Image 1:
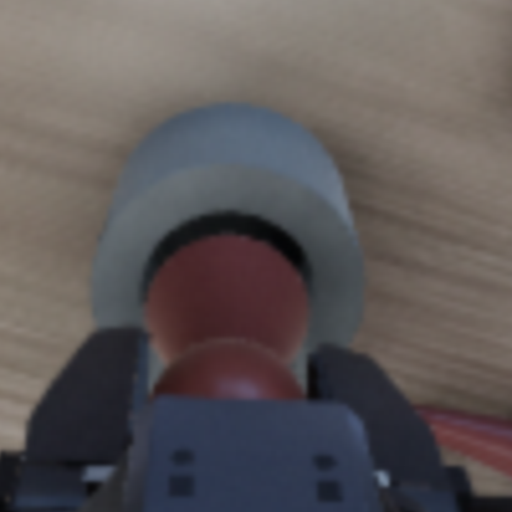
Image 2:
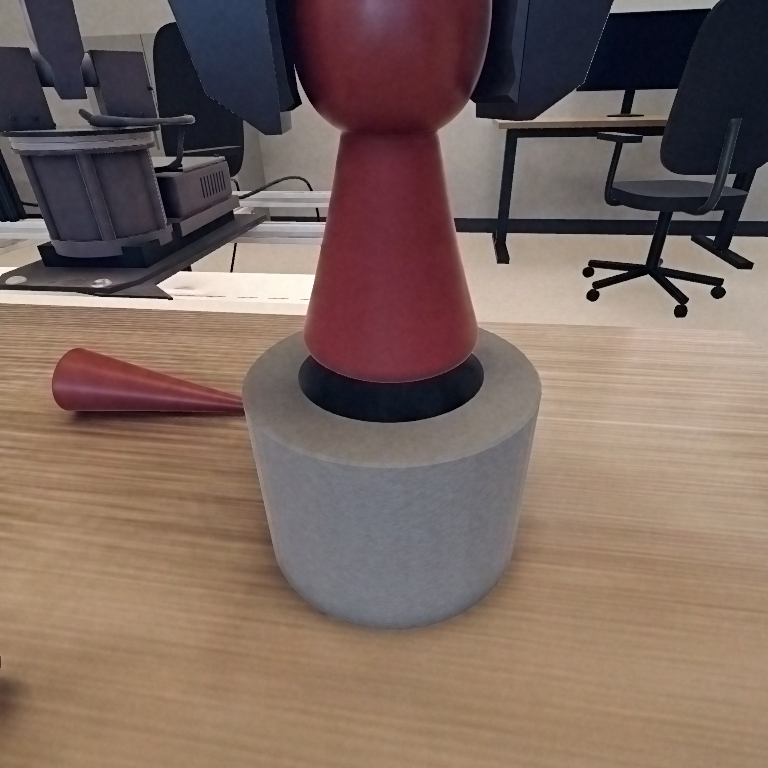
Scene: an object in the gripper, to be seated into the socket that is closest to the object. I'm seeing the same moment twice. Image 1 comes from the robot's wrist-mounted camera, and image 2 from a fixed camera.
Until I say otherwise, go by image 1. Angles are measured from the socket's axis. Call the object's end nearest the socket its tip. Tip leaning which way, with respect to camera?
Away from the camera.
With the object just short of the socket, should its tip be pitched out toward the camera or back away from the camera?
Out toward the camera
